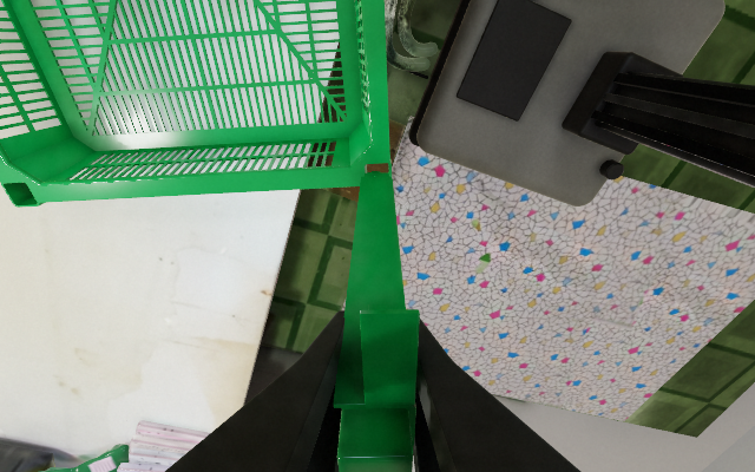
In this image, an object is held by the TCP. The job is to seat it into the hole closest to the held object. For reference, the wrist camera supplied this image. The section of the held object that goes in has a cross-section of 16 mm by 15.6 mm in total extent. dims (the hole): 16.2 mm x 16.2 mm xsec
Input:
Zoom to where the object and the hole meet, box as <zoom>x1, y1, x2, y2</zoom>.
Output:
<zoom>320, 150, 440, 270</zoom>
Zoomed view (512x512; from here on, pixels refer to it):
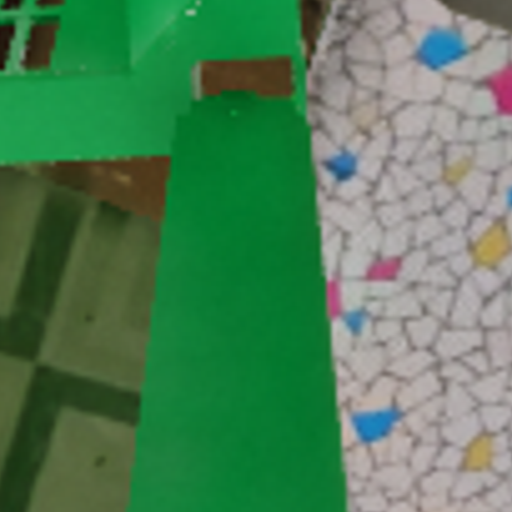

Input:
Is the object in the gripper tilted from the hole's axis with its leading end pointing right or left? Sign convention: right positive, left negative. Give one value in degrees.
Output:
0

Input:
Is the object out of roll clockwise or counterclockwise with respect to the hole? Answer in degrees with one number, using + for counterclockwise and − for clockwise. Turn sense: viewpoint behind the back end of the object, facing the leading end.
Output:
-2

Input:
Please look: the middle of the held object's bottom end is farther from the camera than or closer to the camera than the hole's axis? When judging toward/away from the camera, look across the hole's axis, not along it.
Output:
Farther

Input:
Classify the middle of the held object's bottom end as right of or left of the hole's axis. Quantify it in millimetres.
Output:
Left, 0.2 mm

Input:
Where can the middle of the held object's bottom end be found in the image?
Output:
(245, 147)

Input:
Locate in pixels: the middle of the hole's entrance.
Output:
(246, 109)

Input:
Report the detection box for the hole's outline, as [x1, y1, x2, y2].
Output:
[190, 55, 300, 160]

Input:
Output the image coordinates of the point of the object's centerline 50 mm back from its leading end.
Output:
(244, 297)

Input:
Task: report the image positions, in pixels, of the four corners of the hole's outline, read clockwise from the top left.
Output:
(190, 61), (296, 55), (300, 155), (198, 160)

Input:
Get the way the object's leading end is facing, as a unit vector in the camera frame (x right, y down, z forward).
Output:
[0.00, -0.49, 0.87]

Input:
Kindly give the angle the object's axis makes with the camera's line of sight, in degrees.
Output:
21°

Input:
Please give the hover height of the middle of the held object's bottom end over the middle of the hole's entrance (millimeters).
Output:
9.8 mm

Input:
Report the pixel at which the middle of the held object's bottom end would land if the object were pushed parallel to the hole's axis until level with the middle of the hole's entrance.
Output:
(245, 124)

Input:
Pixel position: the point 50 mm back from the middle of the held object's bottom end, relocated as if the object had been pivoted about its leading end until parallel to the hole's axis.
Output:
(244, 293)
